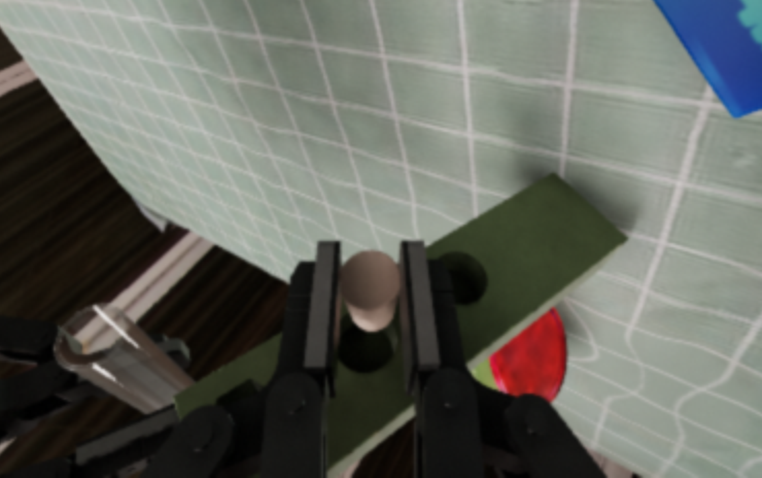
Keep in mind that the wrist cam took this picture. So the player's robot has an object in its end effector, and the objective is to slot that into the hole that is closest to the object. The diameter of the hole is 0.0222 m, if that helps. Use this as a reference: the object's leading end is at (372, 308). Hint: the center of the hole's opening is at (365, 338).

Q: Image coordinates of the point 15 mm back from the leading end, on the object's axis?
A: (371, 292)
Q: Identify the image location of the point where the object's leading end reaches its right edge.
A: (395, 309)
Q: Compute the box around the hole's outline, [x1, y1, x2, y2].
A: [333, 307, 396, 373]
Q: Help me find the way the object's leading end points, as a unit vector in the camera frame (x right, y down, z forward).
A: [-0.01, 0.63, 0.77]
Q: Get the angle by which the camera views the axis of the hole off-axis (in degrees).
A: 19 degrees
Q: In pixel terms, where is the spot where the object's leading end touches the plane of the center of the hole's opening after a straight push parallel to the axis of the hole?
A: (372, 314)
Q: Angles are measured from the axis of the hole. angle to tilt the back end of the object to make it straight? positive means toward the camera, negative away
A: -3°
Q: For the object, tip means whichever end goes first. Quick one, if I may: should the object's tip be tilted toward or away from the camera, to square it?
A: Toward
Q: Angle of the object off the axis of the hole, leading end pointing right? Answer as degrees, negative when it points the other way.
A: +4
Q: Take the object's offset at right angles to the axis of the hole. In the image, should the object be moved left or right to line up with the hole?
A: Left
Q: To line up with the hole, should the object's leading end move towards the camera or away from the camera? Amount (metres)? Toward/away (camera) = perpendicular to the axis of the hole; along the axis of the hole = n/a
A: towards, 0.0086 m
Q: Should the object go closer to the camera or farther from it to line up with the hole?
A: Closer
